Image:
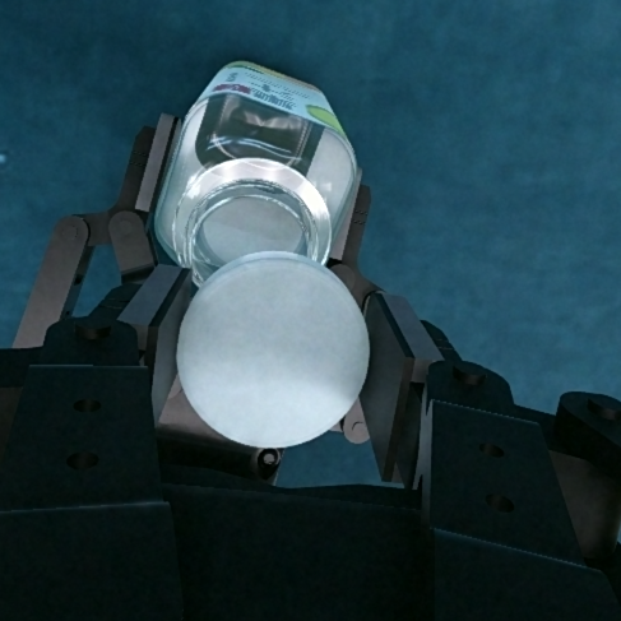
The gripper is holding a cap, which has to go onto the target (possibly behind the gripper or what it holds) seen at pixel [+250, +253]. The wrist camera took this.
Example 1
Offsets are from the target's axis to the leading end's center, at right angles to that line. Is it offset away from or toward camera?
Away

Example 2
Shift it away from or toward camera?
Toward

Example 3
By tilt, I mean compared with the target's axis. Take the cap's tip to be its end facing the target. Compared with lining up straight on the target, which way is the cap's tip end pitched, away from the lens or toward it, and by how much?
Away from the lens, 16°

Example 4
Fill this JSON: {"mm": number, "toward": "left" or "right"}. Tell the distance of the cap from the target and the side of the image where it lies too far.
{"mm": 6, "toward": "right"}
